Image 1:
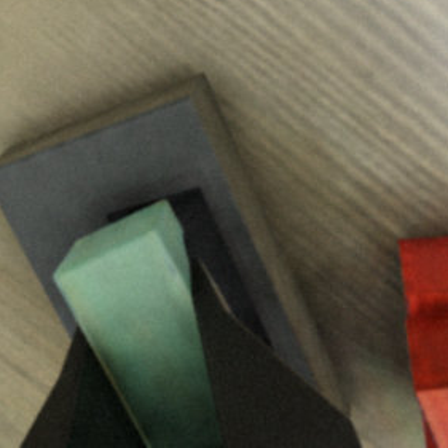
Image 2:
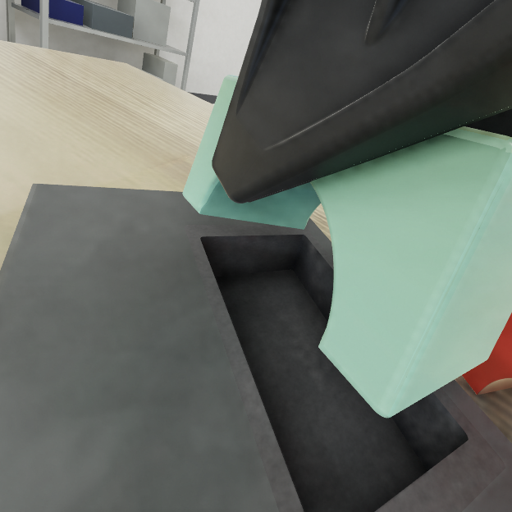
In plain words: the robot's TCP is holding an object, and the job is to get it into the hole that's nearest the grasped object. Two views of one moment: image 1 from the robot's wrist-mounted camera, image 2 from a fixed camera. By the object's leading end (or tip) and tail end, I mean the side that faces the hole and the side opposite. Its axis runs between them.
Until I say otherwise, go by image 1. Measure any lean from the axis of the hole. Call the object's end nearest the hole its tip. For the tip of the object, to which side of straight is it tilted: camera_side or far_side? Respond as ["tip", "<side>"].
["tip", "far_side"]
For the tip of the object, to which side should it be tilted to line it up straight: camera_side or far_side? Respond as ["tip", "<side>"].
["tip", "camera_side"]
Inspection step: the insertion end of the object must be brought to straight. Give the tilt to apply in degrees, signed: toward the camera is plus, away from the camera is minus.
13°
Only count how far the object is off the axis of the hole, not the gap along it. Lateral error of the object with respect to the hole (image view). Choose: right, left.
Left
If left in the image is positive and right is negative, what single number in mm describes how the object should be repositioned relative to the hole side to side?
-3.9 mm
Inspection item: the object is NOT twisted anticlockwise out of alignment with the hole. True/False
False
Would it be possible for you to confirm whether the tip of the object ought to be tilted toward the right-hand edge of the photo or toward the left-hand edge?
It ought to be tilted toward the right-hand edge.
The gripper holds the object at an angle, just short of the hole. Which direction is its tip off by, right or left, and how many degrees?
Left, 3 degrees
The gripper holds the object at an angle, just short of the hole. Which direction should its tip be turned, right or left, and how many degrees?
Right, 3 degrees
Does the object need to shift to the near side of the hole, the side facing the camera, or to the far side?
near
